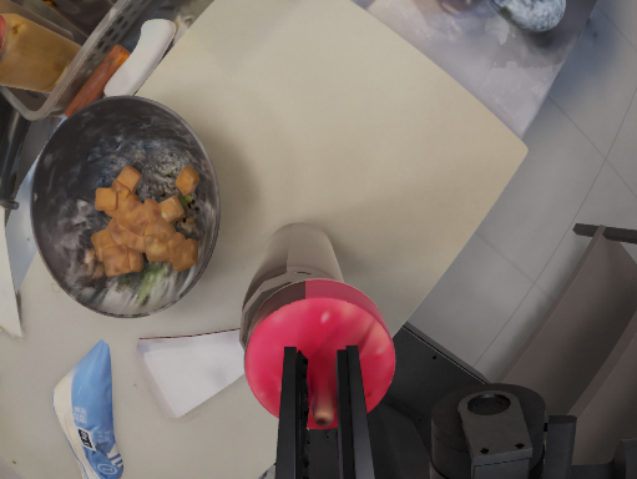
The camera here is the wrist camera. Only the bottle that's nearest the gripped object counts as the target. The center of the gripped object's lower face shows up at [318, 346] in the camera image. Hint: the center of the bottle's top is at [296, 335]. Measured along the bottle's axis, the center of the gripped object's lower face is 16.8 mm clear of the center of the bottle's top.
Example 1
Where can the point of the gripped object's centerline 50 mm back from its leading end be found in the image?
[322, 406]

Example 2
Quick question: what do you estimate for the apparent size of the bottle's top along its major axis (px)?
115 px

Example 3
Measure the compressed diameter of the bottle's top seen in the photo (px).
105 px

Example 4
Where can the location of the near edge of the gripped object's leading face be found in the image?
[318, 278]

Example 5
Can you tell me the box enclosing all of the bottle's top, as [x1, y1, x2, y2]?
[239, 279, 353, 385]

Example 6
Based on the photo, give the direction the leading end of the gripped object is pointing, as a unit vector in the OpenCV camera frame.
[-0.02, -0.05, 1.00]

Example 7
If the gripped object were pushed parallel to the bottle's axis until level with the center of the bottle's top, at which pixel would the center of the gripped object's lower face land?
[317, 333]

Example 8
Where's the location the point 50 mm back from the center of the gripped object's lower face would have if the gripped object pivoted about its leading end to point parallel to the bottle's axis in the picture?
[323, 405]

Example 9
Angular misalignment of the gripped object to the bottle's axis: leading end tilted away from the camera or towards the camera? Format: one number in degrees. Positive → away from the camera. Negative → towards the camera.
0

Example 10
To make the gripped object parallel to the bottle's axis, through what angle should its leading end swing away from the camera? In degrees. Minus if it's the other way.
0

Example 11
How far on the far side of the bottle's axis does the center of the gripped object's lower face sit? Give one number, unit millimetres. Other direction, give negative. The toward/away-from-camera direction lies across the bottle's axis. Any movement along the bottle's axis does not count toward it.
-1

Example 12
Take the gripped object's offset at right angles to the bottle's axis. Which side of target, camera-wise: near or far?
Near.
